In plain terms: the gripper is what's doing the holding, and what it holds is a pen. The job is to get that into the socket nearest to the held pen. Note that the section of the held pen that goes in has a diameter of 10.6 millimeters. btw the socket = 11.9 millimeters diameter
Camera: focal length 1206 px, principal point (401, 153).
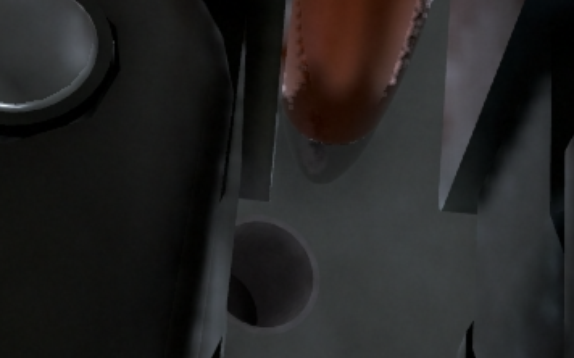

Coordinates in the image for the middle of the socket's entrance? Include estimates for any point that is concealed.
(262, 273)
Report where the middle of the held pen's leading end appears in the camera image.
(320, 169)
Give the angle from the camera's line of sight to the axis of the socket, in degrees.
27
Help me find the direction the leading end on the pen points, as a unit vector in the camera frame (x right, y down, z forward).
[-0.15, 0.46, 0.88]
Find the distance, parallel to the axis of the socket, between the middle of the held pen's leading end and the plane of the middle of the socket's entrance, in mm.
8.6 mm
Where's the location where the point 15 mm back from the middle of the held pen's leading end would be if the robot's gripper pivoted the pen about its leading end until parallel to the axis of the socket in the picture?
(383, 113)
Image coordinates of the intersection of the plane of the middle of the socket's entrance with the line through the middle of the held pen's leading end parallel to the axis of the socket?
(289, 197)
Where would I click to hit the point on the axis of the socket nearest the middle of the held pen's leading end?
(293, 249)
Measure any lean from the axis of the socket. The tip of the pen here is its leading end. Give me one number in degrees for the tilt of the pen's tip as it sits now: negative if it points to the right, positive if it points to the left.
-19°
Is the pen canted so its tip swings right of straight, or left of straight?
Right
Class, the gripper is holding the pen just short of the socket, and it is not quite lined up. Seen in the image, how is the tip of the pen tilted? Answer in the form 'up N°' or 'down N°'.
down 3°
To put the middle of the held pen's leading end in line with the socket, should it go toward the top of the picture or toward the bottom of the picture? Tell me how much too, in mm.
9.3 mm down
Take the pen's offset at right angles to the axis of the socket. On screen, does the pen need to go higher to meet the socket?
No
